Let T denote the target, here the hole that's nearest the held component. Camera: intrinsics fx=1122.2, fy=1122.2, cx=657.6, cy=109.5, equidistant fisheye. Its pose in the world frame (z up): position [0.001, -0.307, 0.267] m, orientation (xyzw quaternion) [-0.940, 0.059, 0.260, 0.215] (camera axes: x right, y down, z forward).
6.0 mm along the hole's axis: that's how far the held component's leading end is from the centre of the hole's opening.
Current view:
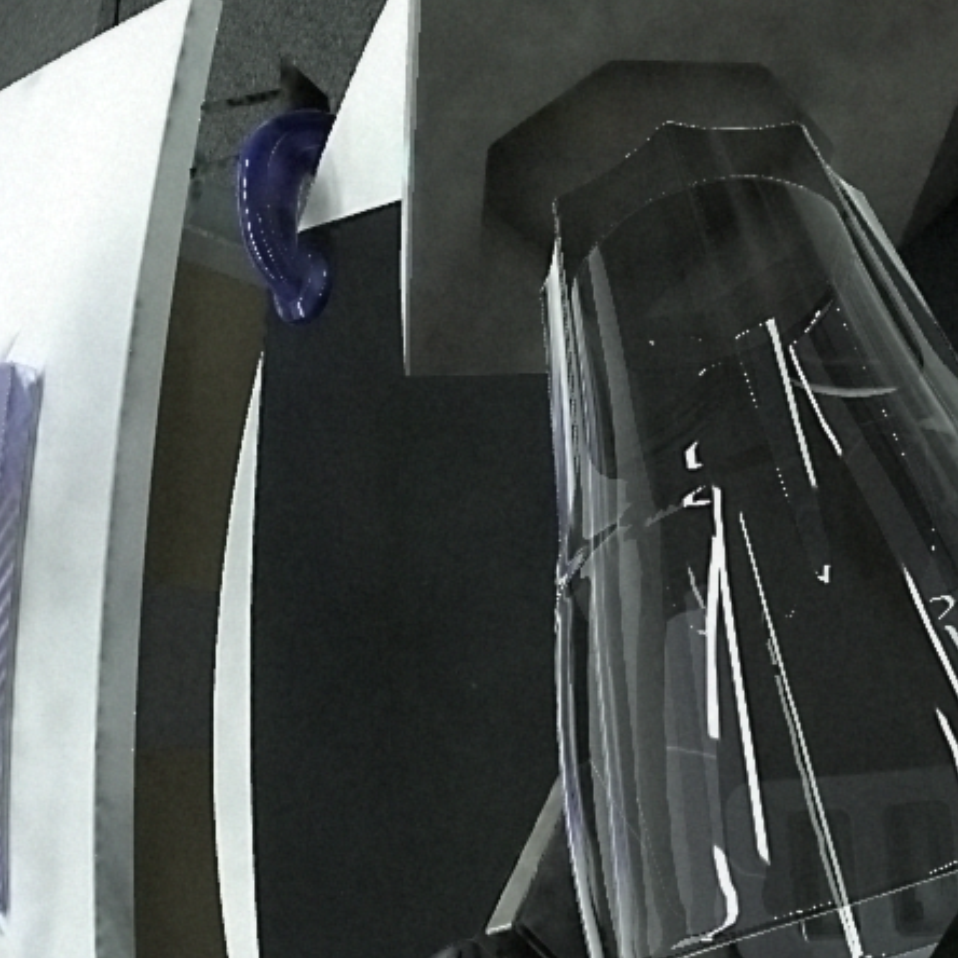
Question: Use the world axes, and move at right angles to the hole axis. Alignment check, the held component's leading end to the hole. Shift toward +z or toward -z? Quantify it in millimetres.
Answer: 8.2 mm +z
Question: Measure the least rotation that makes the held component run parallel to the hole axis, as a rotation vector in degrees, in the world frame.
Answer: [0, 0, 0]
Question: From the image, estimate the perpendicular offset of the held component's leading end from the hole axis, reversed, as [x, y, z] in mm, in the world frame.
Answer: [-3.0, 1.0, 8.2]
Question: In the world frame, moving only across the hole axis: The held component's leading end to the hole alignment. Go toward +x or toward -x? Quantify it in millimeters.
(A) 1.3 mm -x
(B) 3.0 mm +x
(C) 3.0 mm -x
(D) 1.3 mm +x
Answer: C
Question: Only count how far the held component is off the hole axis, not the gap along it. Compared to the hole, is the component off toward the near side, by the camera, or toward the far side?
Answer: Toward the far side, 6.8 mm.
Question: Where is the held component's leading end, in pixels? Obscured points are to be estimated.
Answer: (701, 240)
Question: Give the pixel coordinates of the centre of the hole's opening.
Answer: (656, 201)
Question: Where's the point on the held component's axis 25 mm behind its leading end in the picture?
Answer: (734, 348)
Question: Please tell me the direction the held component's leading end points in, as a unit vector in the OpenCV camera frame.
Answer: [-0.19, -0.62, 0.76]
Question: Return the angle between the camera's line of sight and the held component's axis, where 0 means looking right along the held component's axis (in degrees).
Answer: 48
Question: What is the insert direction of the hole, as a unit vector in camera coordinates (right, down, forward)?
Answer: [-0.19, -0.63, 0.76]
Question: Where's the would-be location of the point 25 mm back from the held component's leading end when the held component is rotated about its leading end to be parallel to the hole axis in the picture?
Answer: (734, 348)
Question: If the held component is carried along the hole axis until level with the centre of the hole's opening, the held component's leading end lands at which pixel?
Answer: (694, 217)
